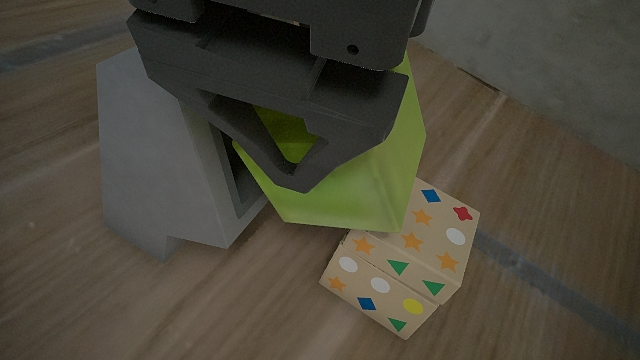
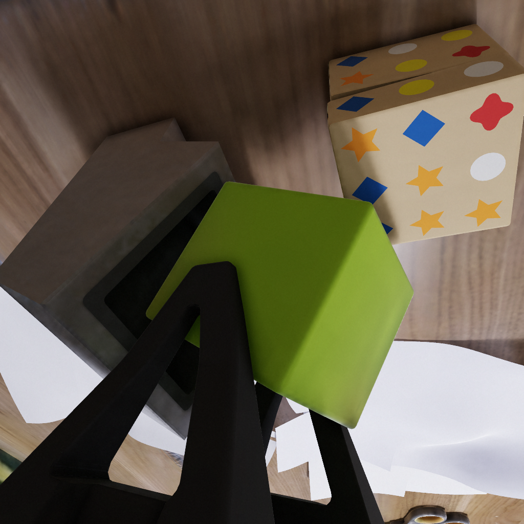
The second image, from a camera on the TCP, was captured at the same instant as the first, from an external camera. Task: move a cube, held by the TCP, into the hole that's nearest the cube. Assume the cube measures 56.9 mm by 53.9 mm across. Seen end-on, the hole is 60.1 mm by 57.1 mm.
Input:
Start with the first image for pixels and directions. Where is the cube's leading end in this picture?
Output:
(282, 138)
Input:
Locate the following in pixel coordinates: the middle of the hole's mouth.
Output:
(263, 117)
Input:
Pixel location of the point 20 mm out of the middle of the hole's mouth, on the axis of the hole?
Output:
(301, 120)
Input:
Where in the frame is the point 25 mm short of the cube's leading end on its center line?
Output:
(331, 139)
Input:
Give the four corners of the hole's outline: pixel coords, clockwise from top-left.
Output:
(206, 83), (283, 33), (302, 140), (241, 206)
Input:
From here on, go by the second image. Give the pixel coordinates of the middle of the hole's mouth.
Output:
(200, 295)
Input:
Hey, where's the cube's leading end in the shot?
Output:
(231, 280)
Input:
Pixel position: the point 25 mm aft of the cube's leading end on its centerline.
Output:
(280, 299)
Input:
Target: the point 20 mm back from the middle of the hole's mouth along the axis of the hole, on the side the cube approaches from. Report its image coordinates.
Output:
(239, 308)
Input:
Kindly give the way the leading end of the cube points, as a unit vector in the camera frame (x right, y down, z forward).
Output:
[-0.74, -0.23, 0.63]
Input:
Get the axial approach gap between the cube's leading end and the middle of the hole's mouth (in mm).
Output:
8.1
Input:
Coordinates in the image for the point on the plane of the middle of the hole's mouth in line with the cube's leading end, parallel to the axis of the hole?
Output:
(216, 276)
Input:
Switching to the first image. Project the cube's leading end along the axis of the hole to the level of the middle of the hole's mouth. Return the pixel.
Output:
(267, 137)
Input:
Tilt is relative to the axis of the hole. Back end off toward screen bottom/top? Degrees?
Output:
Toward screen top, 4.7°
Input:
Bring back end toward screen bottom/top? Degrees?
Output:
Toward screen bottom, 4.7°
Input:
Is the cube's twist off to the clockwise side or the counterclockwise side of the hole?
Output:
counterclockwise
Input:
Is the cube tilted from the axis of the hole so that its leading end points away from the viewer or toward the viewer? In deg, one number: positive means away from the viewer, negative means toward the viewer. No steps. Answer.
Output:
+1.9
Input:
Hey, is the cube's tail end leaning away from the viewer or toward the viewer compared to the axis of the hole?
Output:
toward
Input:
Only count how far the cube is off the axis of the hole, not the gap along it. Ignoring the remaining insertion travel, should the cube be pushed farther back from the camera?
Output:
No.
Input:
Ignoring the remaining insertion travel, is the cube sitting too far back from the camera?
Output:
Yes.
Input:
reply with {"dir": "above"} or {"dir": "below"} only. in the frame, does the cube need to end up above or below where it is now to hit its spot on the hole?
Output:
{"dir": "above"}
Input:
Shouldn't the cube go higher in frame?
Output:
Yes
